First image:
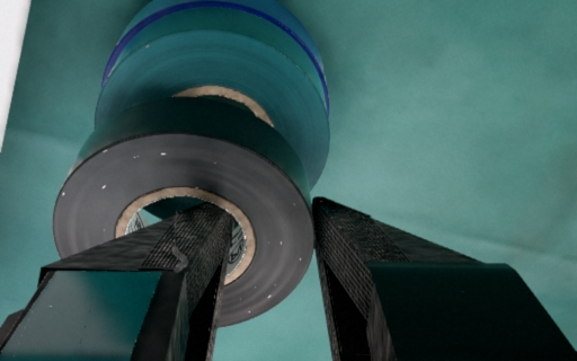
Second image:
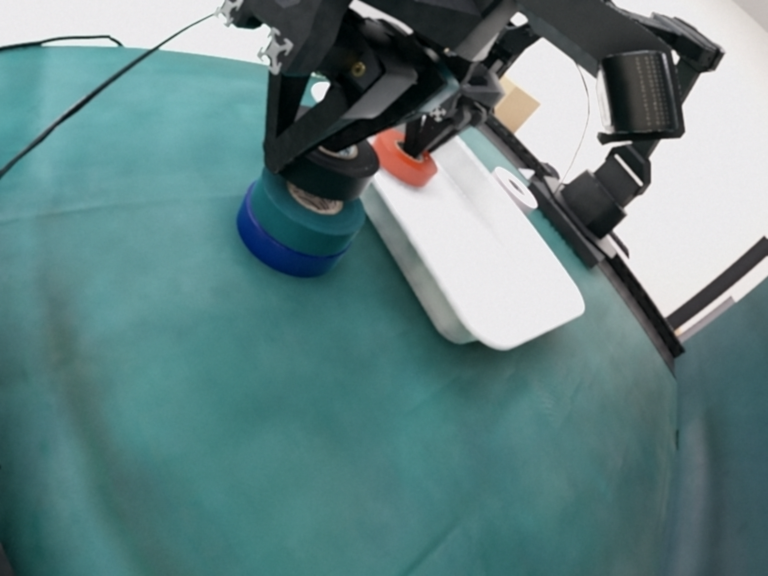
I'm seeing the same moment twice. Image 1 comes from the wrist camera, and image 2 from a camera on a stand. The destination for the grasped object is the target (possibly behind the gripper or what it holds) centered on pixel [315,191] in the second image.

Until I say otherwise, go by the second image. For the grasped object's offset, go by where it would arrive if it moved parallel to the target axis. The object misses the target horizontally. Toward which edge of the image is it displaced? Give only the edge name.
left
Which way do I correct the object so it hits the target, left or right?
right
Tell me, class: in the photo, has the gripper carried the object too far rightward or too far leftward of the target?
It has carried it too far leftward.
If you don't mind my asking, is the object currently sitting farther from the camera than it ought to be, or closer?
farther
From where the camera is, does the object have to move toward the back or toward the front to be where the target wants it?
front
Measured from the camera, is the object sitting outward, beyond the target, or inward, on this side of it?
Outward
